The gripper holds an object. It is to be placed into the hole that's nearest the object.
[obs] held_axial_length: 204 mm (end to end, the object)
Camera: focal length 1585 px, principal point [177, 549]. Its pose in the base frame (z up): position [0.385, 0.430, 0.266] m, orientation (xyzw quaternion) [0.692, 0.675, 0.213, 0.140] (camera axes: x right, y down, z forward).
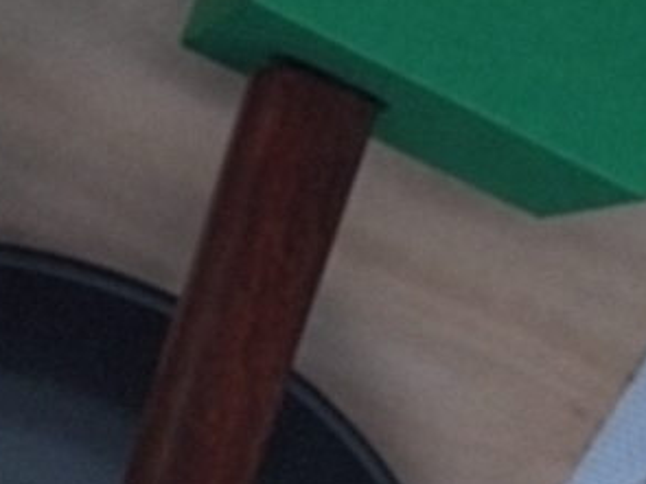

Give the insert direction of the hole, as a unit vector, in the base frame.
[-0.82, 0.39, -0.42]
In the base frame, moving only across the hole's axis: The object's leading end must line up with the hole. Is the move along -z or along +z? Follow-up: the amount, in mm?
1.3 mm -z
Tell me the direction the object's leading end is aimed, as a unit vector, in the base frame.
[-0.79, 0.36, -0.50]
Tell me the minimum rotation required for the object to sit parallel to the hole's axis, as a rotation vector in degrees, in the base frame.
[3, 5, -1]
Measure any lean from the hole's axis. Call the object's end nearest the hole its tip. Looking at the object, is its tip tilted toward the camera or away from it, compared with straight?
away
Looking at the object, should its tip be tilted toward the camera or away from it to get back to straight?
toward
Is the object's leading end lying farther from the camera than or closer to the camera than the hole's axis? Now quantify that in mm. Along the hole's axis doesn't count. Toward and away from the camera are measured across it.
1.8 mm closer
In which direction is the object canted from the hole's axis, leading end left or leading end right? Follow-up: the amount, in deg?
2° left
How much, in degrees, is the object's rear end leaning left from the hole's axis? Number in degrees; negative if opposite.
-2
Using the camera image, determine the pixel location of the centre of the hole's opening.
[321, 84]
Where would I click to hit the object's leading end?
[312, 87]
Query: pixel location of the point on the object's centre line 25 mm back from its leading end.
[255, 266]
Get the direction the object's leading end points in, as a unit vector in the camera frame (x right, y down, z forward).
[0.30, -0.95, 0.09]
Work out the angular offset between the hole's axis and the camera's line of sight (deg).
73
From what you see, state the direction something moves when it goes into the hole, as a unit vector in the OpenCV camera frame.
[0.35, -0.94, 0.00]
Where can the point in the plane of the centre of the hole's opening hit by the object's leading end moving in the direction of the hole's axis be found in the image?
[316, 78]
